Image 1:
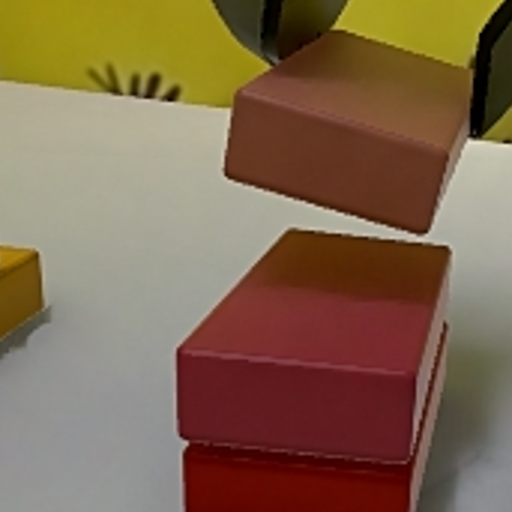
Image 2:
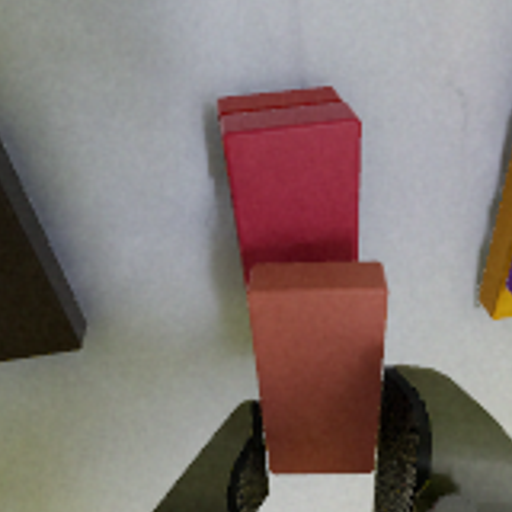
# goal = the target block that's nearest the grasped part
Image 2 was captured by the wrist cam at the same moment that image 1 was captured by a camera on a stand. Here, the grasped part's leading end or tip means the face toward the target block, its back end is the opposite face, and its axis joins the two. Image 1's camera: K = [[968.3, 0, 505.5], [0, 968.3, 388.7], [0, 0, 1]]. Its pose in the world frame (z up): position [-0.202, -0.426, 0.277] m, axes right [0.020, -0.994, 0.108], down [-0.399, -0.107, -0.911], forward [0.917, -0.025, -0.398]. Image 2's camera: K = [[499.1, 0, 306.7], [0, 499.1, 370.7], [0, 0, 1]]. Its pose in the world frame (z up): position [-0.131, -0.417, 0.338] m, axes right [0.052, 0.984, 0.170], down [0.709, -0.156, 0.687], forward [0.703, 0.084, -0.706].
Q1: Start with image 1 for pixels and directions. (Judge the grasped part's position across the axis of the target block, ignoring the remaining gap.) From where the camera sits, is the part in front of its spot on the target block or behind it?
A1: behind
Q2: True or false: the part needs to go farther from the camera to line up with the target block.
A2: False
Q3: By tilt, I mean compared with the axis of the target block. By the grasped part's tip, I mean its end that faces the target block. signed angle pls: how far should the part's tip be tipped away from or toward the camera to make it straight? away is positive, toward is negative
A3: -6°
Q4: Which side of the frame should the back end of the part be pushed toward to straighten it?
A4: Left
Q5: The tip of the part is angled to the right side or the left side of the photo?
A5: It is angled to the left side.
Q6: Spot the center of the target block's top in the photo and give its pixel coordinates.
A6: [339, 286]
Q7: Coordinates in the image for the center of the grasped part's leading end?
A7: [364, 155]
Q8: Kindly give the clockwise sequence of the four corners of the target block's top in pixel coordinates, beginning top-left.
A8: [284, 225], [454, 244], [419, 375], [168, 348]
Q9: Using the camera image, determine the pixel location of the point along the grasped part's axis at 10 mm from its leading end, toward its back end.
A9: [377, 95]
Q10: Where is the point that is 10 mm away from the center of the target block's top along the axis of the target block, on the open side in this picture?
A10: [341, 219]
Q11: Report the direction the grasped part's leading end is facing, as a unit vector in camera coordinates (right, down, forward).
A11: [-0.28, 0.84, 0.46]
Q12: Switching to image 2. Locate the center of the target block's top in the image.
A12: [301, 253]
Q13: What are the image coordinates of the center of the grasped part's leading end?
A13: [319, 364]
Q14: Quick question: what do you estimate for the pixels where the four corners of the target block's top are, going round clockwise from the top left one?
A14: [220, 133], [364, 116], [358, 337], [256, 352]
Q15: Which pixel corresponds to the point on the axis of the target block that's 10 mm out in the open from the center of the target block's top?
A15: [308, 276]
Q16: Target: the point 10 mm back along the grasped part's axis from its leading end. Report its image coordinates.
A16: [319, 390]
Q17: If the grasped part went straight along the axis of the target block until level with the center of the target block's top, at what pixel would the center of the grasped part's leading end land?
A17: [309, 328]
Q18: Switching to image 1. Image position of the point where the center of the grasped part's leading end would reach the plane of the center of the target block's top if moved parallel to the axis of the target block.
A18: [360, 242]
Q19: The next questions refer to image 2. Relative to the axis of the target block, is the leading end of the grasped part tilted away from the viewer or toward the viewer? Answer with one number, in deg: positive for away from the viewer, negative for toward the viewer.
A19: 6
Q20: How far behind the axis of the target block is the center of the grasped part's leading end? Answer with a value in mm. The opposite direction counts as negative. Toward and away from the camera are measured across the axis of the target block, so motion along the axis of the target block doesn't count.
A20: 24.0
